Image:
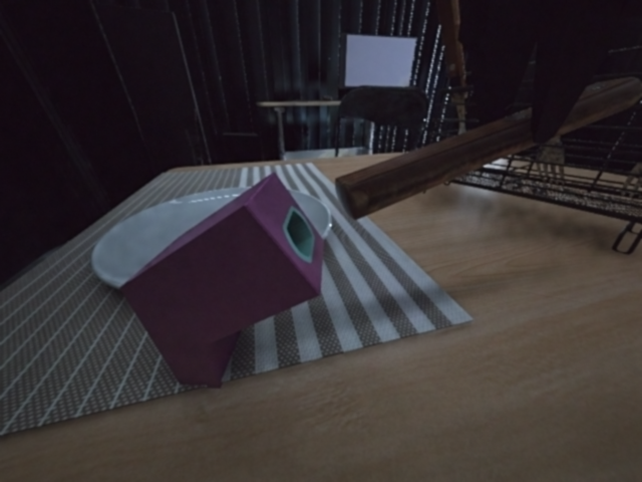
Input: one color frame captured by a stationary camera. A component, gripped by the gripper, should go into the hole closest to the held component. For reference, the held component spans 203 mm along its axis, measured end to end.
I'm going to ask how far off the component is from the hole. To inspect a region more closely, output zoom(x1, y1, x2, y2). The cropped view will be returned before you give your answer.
zoom(230, 30, 560, 360)
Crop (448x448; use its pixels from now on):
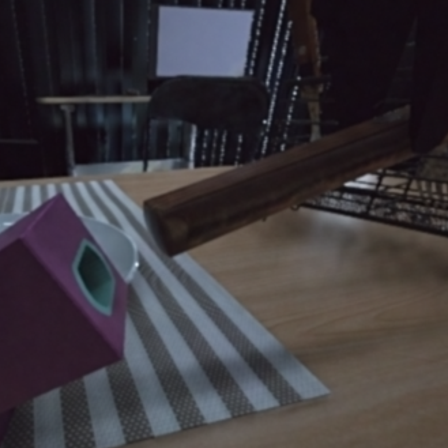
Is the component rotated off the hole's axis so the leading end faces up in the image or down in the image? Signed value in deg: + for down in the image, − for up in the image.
-9
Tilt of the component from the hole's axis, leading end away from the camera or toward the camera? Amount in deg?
17° toward
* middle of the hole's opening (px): (96, 274)
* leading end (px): (148, 231)
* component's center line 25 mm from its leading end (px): (243, 195)
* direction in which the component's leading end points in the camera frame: [-0.94, 0.35, -0.01]
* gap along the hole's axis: 17.7 mm
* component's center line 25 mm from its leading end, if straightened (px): (247, 175)
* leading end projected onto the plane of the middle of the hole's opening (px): (90, 264)
